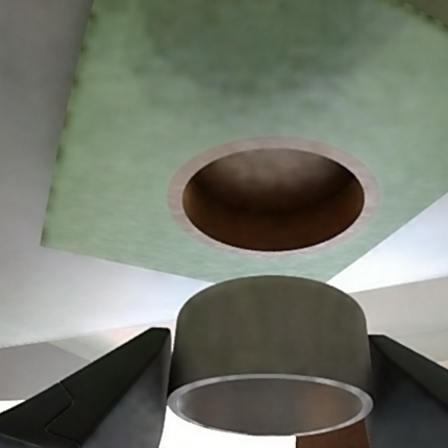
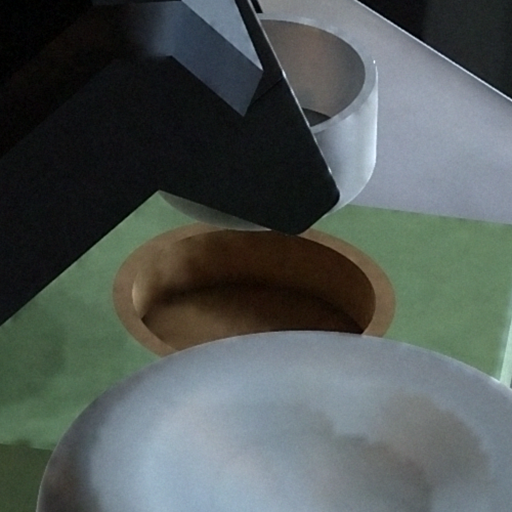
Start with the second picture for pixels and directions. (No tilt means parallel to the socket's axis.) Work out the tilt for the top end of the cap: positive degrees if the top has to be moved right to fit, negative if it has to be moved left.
+5°
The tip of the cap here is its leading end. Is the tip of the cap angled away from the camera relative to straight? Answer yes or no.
yes
